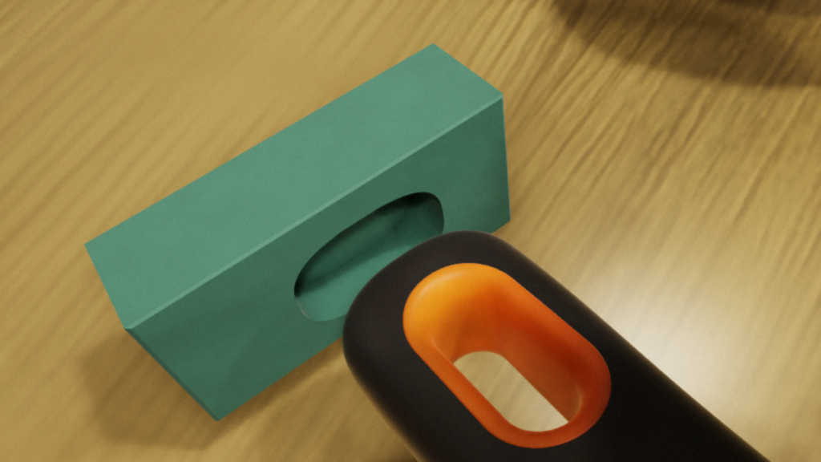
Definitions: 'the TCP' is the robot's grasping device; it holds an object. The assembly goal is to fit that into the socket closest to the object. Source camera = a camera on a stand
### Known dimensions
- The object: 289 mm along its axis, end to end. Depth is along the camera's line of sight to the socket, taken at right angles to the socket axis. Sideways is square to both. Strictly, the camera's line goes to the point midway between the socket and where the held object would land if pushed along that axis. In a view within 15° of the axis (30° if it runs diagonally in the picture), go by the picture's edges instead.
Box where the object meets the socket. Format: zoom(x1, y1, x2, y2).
zoom(110, 0, 560, 450)
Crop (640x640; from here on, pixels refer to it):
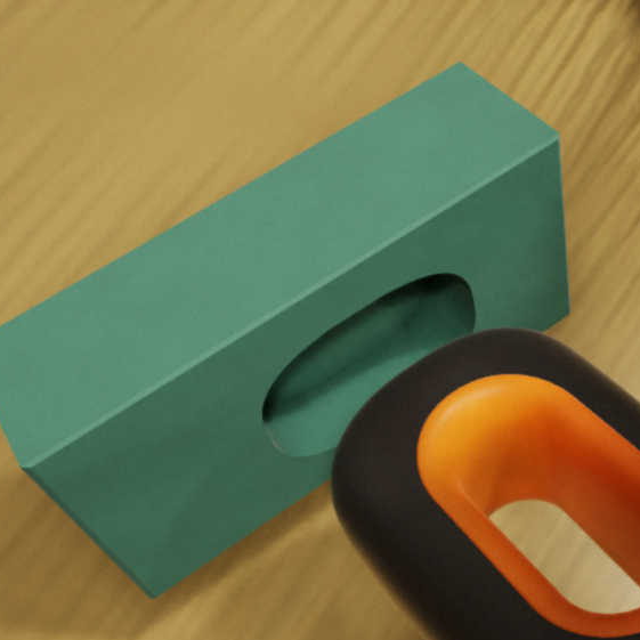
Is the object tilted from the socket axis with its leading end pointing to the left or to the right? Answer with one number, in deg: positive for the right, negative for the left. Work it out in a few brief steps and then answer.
Leading end at [418, 394]
30 mm back along its center line: [567, 555]
If it were straight, that would be at [564, 558]
The difference has a component of 4.0 px to the right
At about 8.73 px/mm, that's 4.0 / 8.73 = 0.5 mm
Its rear end leans asin(0.5 / 30) = 1° that way, so its leading end points to the left
Answer: -1
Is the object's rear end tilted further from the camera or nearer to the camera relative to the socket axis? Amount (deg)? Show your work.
Leading end at [418, 394]
30 mm back along its center line: [567, 555]
If it were straight, that would be at [564, 558]
The difference has a component of 1.1 px nearer to the camera
At about 3.07 px/mm, that's 1.1 / 3.07 = 0.4 mm
Its rear end leans asin(0.4 / 30) = 1° that way, so its leading end points further from the camera
Answer: nearer, 1°
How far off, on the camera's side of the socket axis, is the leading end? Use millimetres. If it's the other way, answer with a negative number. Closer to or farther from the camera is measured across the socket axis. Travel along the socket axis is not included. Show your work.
Leading end at [418, 394], socket at [374, 365]
Gap along the axis ≈ 16.2 mm
Pushed straight in, it lands at [354, 323]
Its miss has a component of 45.1 px nearer to the camera
Scale that way ≈ 4.08 px/mm
Offset = 45.1 / 4.08 = 11.1 mm
Answer: 11.1
